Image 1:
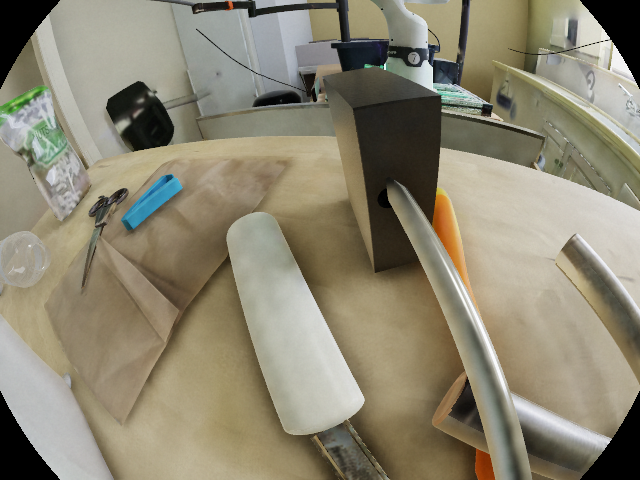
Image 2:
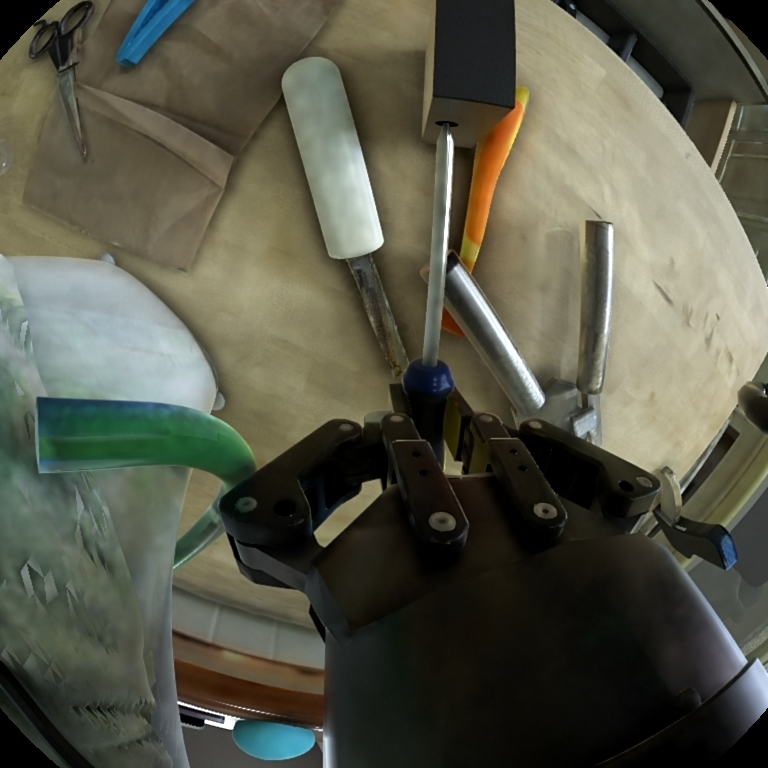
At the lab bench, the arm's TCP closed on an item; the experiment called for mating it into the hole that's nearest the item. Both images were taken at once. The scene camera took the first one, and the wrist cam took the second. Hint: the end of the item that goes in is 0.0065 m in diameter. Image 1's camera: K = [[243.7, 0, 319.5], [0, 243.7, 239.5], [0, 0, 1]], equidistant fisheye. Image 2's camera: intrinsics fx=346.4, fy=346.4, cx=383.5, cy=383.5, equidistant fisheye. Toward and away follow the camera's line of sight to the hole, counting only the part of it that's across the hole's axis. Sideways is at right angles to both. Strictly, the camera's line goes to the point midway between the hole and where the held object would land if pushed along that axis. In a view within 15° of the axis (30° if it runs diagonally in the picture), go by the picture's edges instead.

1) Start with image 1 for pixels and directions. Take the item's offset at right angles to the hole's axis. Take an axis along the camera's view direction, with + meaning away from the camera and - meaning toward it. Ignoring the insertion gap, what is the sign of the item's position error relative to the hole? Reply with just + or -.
-
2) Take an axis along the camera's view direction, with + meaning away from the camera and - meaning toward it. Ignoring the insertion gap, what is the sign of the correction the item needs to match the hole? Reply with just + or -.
+
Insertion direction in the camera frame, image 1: [-0.13, -0.72, 0.68]
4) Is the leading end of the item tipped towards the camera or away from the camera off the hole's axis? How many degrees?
1 deg towards
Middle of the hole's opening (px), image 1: (390, 197)
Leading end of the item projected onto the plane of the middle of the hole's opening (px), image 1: (385, 175)
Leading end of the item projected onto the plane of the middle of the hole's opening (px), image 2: (446, 117)
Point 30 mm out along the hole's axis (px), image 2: (442, 192)
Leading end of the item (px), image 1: (388, 179)
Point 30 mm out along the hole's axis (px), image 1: (427, 268)
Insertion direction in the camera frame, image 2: [0.05, -0.88, -0.47]
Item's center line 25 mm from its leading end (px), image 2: (443, 184)
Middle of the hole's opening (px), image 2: (446, 124)
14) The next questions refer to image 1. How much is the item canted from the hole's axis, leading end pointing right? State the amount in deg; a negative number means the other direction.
-1
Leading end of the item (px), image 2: (446, 123)
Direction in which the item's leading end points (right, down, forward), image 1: [-0.15, -0.72, 0.67]
